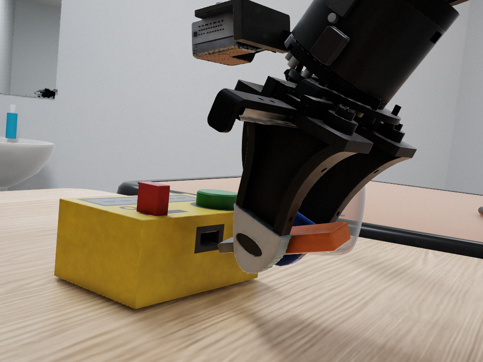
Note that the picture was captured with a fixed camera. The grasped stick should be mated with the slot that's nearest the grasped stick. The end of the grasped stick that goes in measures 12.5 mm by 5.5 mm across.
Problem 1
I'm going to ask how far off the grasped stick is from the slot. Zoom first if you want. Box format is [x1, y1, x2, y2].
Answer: [180, 200, 280, 300]
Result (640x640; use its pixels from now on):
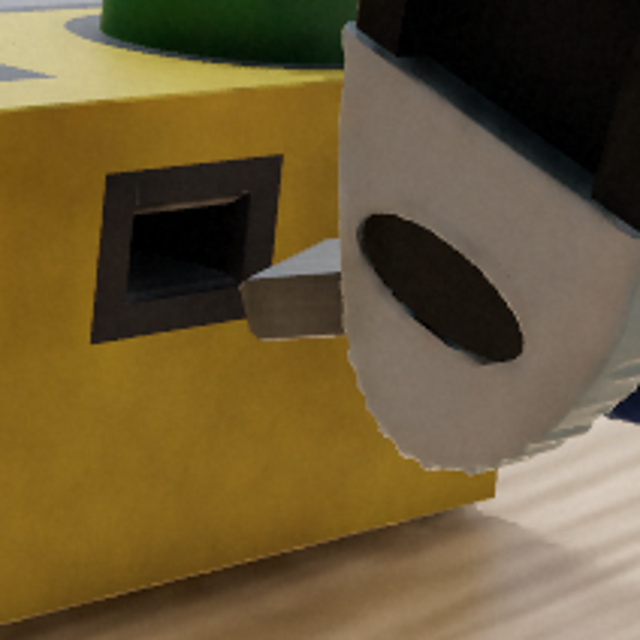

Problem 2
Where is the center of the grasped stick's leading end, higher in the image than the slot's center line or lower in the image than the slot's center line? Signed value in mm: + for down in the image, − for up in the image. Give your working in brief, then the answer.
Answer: Leading end at [280, 290], slot at [189, 246]
Gap along the axis ≈ 11.3 mm
Pushed straight in, it lands at [183, 264]
Its miss has a component of 18.9 px down in the image
Scale that way ≈ 11.36 px/mm
Offset = 18.9 / 11.36 = 1.7 mm
Answer: 1.7

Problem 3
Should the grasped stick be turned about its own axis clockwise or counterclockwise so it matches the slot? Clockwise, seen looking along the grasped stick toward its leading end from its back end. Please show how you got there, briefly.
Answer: Across its leading end, its midline runs from [273, 260] to [288, 321]
Matched to the slot, that would run from [277, 259] to [284, 322]
So it's rolled about 11° counterclockwise
Answer: clockwise

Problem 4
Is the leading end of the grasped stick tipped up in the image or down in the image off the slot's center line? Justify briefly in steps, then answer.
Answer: Leading end at [280, 290]
10 mm back along its center line: [373, 283]
If it were straight, that would be at [371, 314]
The difference has a component of 30.7 px up in the image
At about 11.85 px/mm, that's 30.7 / 11.85 = 2.6 mm
Its back end leans asin(2.6 / 10) = 15° that way, so its leading end points down in the image
Answer: down

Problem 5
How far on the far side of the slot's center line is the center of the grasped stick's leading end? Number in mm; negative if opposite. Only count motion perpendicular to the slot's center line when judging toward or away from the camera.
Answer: -0.1

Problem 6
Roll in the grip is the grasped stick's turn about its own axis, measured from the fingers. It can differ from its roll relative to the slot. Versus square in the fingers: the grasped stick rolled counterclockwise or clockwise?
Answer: counterclockwise
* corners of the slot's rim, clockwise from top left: [138, 211], [246, 197], [238, 281], [129, 297]
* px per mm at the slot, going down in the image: 11.3
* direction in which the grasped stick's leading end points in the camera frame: [-0.80, 0.13, 0.58]
